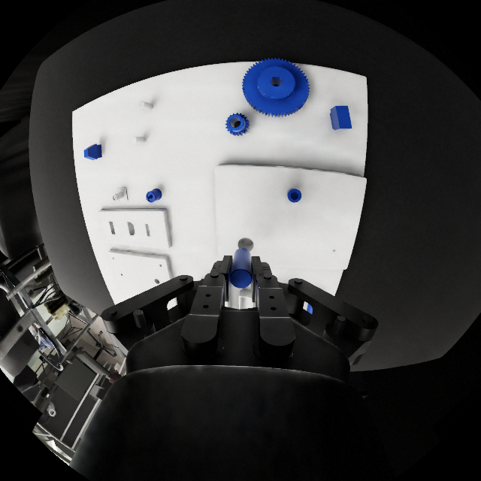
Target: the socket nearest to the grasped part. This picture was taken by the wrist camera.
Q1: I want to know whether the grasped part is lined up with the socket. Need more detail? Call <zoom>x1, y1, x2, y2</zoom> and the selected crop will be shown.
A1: <zoom>200, 220, 300, 320</zoom>
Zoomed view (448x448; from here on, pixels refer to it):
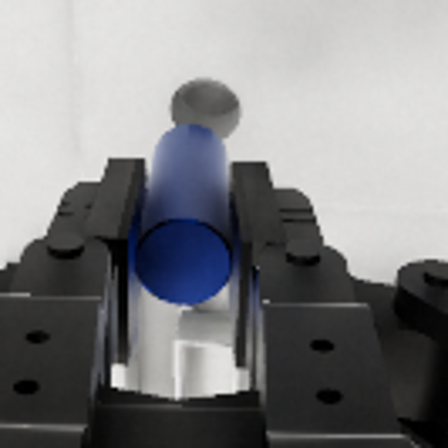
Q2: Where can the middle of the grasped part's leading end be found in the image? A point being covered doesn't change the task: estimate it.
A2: (190, 158)
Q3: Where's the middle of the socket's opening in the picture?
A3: (205, 110)
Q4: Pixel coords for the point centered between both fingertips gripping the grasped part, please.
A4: (186, 223)
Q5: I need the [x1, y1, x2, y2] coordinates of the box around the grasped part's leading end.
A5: [152, 123, 227, 193]
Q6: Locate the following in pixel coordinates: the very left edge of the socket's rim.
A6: (170, 101)
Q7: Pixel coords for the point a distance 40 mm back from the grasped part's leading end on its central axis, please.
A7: (184, 240)
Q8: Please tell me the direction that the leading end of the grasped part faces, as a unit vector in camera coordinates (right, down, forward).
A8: [0.03, -0.27, 0.96]
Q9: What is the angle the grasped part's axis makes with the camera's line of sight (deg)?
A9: 20 degrees
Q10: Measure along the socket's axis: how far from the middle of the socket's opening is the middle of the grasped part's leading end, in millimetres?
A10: 22.3 mm
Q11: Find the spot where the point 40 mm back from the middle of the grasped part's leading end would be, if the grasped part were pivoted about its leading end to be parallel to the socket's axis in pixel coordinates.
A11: (159, 272)
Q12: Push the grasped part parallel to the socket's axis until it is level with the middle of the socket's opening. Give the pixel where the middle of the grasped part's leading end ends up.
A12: (203, 111)
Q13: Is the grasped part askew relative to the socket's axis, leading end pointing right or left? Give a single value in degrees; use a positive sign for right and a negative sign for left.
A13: -4
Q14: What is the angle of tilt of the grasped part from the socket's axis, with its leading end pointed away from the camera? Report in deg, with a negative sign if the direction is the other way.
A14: +11
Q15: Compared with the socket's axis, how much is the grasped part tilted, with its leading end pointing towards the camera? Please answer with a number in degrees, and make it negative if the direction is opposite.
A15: -11
